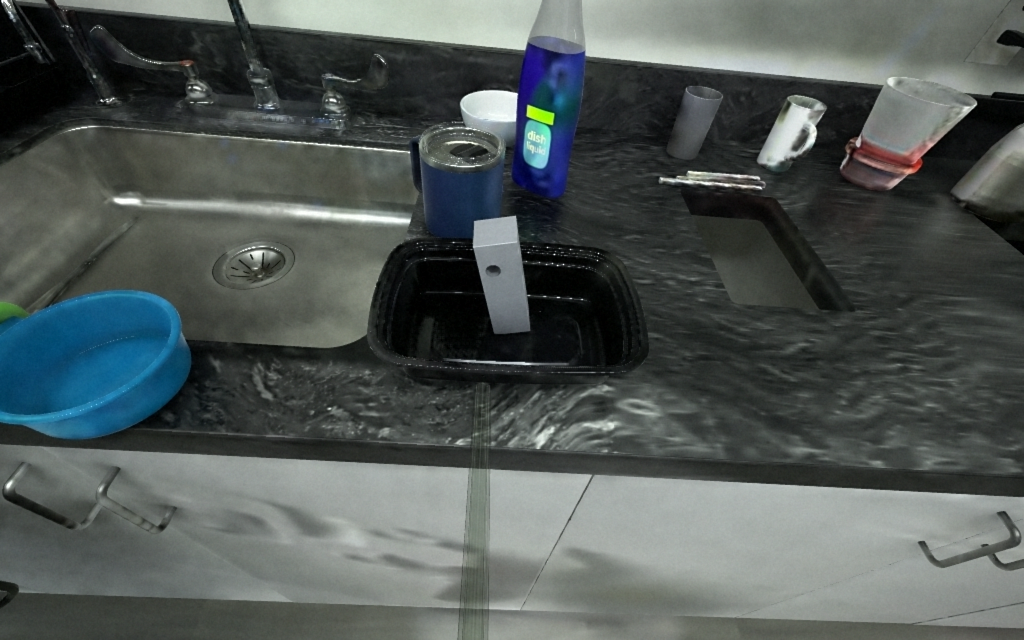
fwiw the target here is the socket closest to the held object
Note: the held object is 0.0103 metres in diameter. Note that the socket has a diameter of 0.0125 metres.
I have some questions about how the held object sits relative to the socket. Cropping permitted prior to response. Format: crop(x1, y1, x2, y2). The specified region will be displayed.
crop(370, 220, 620, 470)
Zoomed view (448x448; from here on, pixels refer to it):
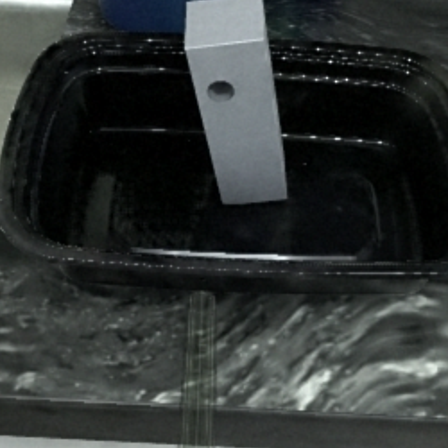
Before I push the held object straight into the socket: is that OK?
No. Tilt the held object's tail end 19° to the far side, pivoting on its leading end. Move the held object 6.5 mm right and 2.3 mm to the far side. Then slide it straight in.
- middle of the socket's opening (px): (220, 91)
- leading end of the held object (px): (202, 302)
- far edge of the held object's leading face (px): (201, 314)
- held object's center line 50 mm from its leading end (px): (197, 409)
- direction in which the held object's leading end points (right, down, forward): [-0.04, -0.47, 0.88]
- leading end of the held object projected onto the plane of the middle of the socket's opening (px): (205, 87)
